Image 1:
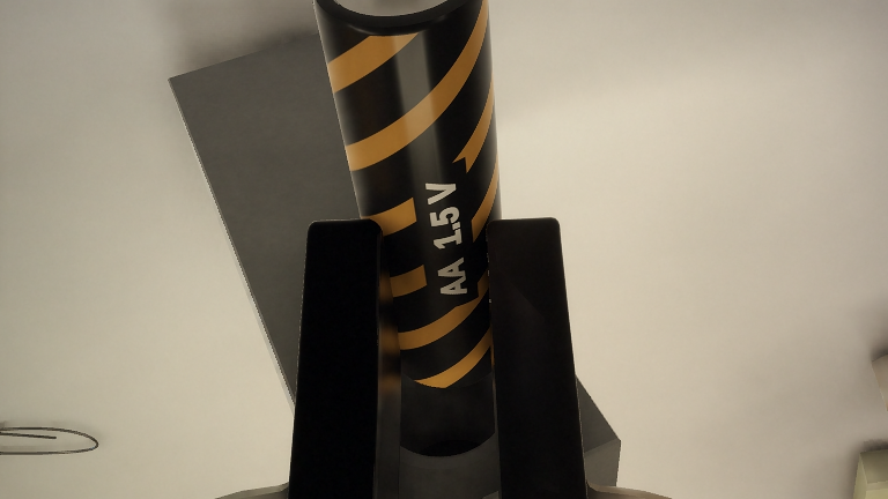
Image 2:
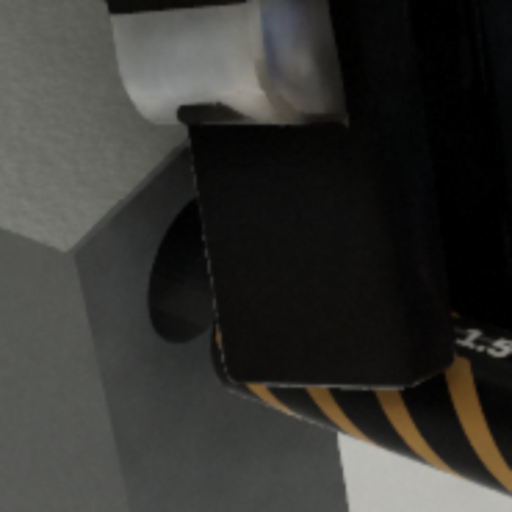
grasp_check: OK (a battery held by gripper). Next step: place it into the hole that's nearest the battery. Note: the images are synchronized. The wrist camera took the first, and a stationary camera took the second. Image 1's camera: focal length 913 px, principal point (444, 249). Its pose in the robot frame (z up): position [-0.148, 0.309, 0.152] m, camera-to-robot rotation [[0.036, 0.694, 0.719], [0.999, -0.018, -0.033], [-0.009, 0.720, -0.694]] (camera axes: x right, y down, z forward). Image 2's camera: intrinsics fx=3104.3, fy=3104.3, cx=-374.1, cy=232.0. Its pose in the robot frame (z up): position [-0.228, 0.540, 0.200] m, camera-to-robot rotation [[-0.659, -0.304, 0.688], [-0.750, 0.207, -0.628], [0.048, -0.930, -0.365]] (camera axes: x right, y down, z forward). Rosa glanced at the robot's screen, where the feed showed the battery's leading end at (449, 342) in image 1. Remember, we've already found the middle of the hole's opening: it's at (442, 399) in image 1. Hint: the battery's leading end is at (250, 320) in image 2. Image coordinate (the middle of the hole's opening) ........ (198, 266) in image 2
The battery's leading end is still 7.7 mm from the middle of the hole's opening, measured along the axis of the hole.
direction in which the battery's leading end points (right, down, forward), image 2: [-0.70, -0.28, 0.66]
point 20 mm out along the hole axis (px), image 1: (427, 293)
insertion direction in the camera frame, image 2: [-0.69, -0.29, 0.66]
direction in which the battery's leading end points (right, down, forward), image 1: [0.09, 0.68, 0.73]
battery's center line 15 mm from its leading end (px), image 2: (382, 367)
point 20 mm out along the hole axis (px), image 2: (369, 330)
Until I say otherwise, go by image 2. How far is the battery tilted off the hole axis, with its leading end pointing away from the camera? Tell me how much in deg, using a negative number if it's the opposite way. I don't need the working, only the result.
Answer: 0
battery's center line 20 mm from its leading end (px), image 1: (432, 224)
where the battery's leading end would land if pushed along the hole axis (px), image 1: (454, 380)
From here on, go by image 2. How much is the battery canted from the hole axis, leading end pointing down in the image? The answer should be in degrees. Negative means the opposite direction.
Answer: 1
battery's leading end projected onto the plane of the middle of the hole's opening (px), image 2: (186, 296)
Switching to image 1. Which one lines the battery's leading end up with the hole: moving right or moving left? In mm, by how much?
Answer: 2 mm left
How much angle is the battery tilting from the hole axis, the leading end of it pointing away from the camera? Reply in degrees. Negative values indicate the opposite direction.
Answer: 1
